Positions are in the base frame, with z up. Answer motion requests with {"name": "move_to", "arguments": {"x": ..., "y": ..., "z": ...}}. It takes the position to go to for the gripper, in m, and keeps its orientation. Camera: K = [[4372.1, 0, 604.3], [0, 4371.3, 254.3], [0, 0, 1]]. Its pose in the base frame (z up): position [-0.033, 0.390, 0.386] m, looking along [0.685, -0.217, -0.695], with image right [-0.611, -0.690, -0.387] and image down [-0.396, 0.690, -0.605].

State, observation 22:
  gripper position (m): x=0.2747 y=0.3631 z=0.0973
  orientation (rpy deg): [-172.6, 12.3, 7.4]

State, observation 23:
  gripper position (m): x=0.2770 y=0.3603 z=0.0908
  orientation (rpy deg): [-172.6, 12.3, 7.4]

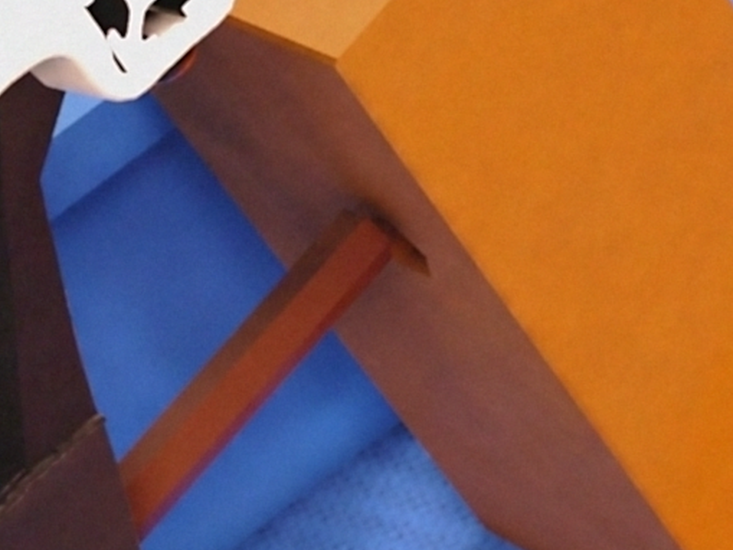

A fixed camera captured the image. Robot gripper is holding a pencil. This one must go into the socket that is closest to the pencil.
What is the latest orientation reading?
[-172.6, 12.3, 7.4]

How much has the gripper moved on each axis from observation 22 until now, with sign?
x=0.0023 y=-0.0028 z=-0.0065

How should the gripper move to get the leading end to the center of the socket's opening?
{"name": "move_to", "arguments": {"x": 0.2795, "y": 0.3583, "z": 0.0849}}

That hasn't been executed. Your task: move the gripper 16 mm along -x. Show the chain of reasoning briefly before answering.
Now at x=0.2770 y=0.3603 z=0.0908
Move by x=-0.0160 y=0.0000 z=0.0000
x: 0.2770 - 0.0160 = 0.2610
y: 0.3603 + 0.0000 = 0.3603
z: 0.0908 + 0.0000 = 0.0908
Final answer: {"name": "move_to", "arguments": {"x": 0.2610, "y": 0.3603, "z": 0.0908}}
